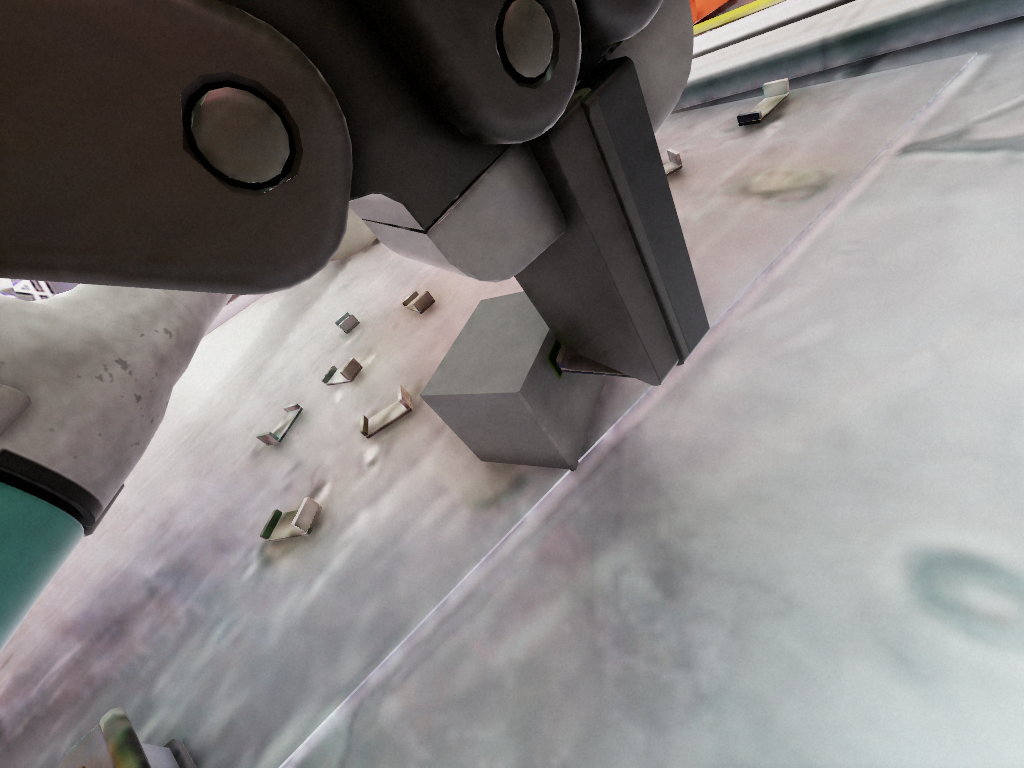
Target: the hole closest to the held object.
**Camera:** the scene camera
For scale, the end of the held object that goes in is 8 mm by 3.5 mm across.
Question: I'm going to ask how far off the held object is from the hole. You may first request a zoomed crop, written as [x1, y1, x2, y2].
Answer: [490, 290, 590, 390]
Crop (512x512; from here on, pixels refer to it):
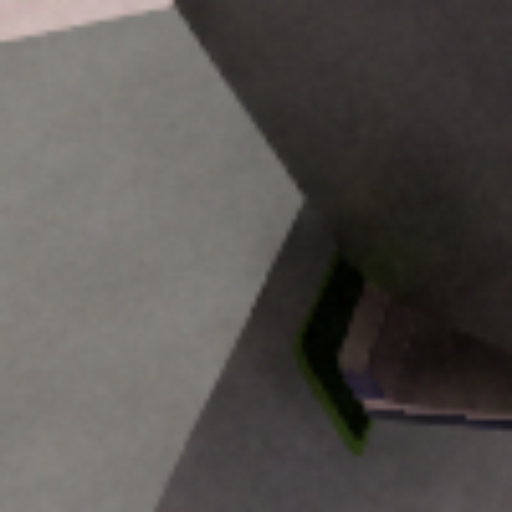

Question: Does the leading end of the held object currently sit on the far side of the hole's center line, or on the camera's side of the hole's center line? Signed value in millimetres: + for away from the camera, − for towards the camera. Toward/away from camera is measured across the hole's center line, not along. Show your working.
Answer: Leading end at (384, 300), hole at (372, 300)
Gap along the axis ≈ 2.6 mm
Pushed straight in, it lands at (321, 306)
Its miss has a component of 51.0 px towards the camera
Scale that way ≈ 14.47 px/mm
Offset = 51.0 / 14.47 = 3.5 mm
Final answer: -3.5

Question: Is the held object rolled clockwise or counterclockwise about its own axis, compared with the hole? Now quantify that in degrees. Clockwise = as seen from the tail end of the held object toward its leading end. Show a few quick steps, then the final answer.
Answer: Across its leading end, its midline runs from (349, 396) to (417, 208)
Matched to the hole, that would run from (344, 384) to (422, 220)
So it's rolled about 9° counterclockwise
Final answer: counterclockwise, 9°

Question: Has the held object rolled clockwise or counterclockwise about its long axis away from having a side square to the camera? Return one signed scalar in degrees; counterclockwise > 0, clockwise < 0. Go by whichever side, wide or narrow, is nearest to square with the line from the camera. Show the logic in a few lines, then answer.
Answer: Across its leading end, its midline runs from (349, 396) to (417, 208)
Square to the camera, that would run from (376, 415) to (391, 184)
So it's rolled about 35° clockwise
Final answer: -35

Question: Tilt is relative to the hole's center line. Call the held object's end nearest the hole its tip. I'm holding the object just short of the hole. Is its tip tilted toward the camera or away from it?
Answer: Toward the camera.

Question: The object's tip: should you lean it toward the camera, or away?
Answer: away

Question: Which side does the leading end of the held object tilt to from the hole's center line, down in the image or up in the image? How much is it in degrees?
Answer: up, 8°

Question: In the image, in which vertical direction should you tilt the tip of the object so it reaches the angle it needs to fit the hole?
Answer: Down
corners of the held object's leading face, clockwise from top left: (402, 177), (432, 238), (365, 424), (332, 367)
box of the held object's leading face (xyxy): [332, 177, 432, 424]
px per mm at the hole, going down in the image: 27.3
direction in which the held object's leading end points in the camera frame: [-0.85, -0.09, 0.52]
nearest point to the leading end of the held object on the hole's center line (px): (433, 294)
